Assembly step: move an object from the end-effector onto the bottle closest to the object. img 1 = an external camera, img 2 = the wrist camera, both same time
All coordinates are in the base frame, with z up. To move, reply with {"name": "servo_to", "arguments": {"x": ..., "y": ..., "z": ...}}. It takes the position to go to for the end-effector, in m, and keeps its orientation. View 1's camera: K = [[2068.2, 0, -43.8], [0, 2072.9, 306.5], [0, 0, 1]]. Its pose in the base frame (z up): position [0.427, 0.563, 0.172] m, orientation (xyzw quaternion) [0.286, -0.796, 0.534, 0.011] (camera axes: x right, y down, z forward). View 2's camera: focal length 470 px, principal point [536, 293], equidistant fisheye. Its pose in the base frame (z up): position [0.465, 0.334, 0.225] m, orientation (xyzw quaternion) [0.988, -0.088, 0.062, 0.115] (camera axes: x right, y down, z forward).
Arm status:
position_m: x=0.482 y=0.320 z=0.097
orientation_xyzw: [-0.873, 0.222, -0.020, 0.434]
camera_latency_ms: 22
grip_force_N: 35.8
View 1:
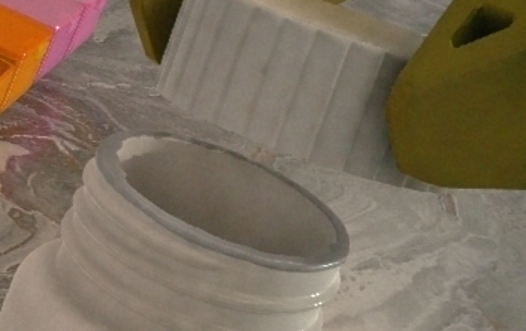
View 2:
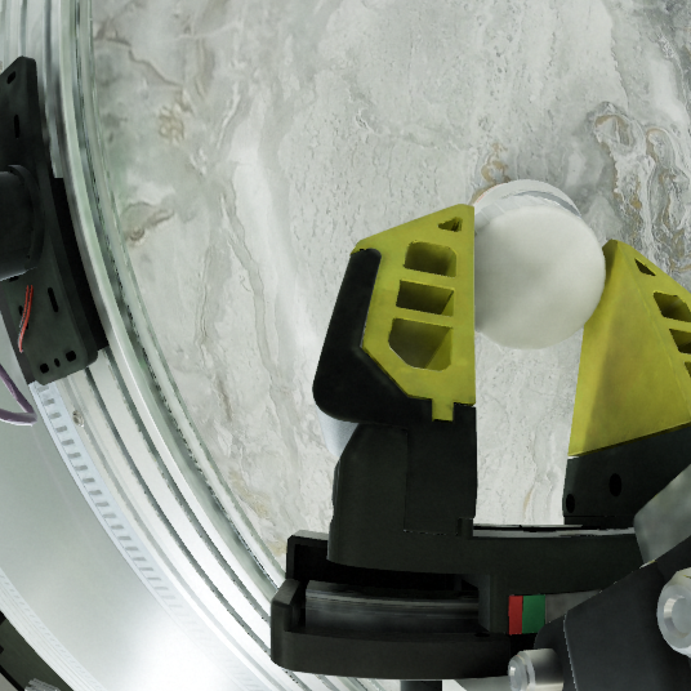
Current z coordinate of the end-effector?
0.097 m
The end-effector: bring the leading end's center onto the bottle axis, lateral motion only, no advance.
{"name": "servo_to", "arguments": {"x": 0.488, "y": 0.323, "z": 0.097}}
